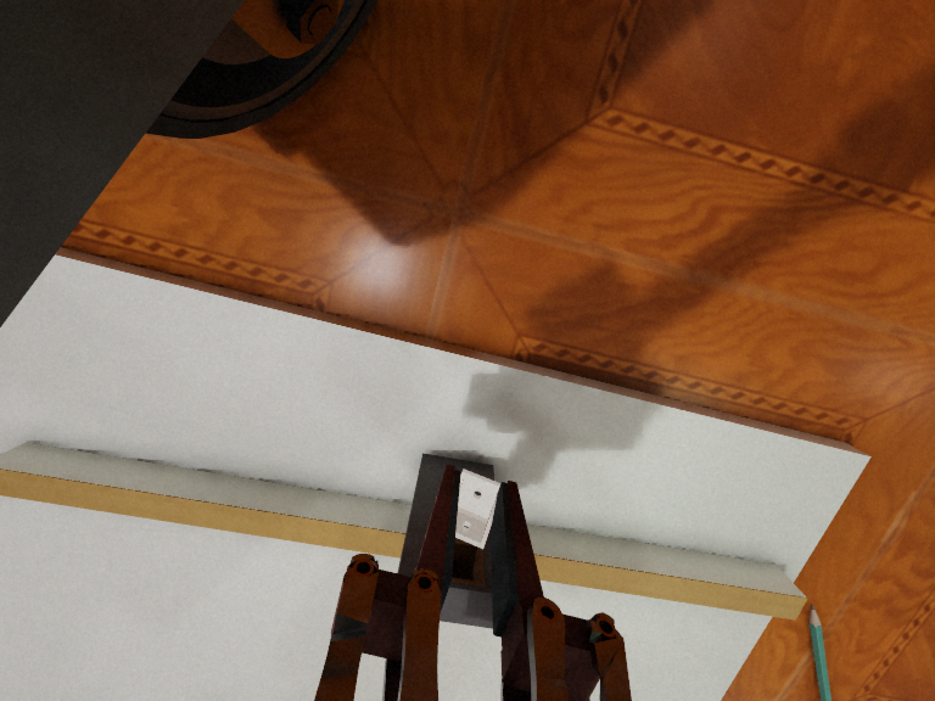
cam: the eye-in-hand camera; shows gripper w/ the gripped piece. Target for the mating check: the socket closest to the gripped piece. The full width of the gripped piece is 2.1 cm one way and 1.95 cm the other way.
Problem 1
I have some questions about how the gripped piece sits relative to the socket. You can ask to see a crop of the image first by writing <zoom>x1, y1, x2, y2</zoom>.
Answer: <zoom>360, 430, 540, 610</zoom>
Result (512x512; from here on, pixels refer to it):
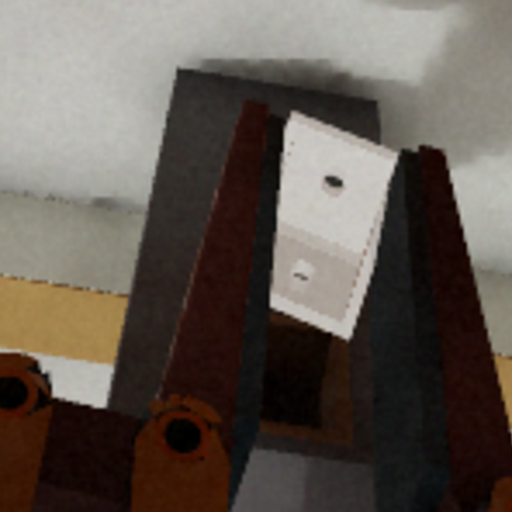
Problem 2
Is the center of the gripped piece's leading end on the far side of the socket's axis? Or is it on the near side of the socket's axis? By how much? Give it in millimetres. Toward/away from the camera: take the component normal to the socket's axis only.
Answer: 0.3 mm to the near side
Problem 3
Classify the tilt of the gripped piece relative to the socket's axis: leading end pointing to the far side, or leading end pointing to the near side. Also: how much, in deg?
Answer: 0°
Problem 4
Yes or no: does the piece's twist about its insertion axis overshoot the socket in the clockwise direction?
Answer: Yes
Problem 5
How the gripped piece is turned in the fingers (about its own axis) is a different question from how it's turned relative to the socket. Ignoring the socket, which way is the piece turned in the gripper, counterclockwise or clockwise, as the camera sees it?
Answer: It's turned clockwise in the gripper.
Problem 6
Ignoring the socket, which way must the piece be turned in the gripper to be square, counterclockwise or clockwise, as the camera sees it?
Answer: It must be turned counterclockwise in the gripper.
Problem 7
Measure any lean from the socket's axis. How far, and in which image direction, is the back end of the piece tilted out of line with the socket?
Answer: 5° to the right
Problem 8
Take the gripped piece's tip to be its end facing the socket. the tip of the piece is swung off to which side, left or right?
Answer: left
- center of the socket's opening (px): [270, 369]
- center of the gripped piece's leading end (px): [301, 273]
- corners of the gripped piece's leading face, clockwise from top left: [259, 214], [371, 261], [349, 340], [226, 287]
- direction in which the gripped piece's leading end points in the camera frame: [-0.27, 0.92, 0.29]
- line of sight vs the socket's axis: 46°
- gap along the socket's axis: 20.9 mm
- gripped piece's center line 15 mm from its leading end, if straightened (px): [318, 198]
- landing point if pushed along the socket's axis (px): [279, 373]
